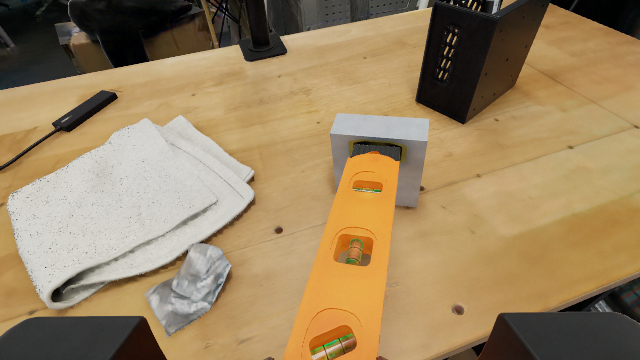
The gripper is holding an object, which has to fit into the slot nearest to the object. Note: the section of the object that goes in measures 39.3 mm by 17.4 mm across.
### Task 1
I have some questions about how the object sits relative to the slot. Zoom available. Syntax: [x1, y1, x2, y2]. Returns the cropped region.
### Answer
[290, 110, 500, 320]
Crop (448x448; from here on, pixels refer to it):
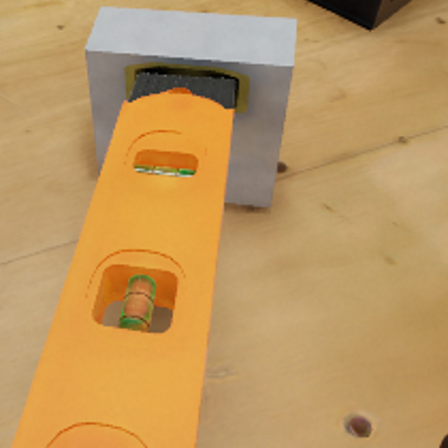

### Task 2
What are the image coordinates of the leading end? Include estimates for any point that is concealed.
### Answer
(186, 83)

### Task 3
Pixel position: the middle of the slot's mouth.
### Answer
(185, 88)

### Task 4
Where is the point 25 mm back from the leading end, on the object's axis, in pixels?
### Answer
(178, 119)

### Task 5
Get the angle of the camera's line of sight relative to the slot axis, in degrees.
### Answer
42

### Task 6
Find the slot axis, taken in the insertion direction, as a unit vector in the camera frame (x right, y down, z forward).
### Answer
[0.26, -0.71, 0.65]

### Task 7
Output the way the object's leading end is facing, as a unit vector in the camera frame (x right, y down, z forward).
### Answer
[0.25, -0.62, 0.75]

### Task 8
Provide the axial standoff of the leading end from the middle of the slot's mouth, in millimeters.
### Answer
3.9

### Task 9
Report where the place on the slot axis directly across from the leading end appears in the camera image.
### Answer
(184, 94)

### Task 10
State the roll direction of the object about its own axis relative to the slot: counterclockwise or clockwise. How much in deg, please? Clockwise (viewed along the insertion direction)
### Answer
0 degrees

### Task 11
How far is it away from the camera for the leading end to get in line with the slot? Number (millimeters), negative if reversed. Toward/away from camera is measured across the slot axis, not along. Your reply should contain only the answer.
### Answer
6.0

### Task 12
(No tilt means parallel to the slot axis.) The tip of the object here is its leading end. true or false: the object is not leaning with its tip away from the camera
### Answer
false

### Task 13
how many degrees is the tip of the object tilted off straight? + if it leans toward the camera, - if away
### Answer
-8°

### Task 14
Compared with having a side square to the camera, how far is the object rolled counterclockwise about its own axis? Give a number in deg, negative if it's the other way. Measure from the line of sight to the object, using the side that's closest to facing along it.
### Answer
9
